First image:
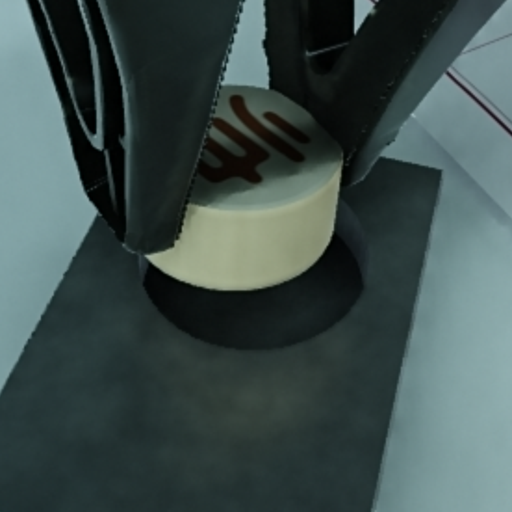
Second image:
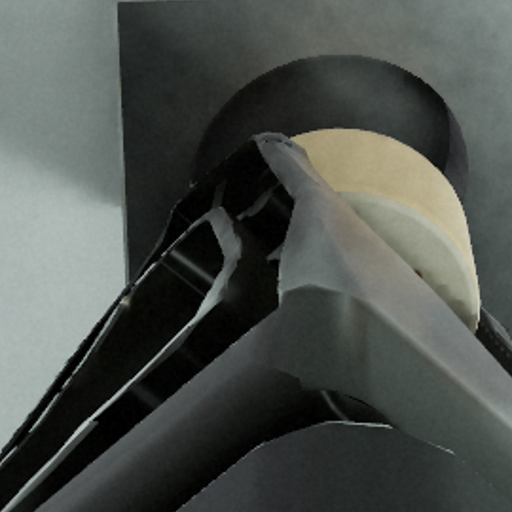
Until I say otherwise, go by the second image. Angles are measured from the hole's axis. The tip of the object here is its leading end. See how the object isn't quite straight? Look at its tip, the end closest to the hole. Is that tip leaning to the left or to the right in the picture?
Right
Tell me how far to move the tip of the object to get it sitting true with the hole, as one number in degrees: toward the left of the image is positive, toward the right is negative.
9°
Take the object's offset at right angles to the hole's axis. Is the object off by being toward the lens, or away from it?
Away from the lens, 3 mm.
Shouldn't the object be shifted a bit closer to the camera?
Yes
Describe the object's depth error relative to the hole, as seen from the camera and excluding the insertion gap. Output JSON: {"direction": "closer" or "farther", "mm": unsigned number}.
{"direction": "farther", "mm": 3}
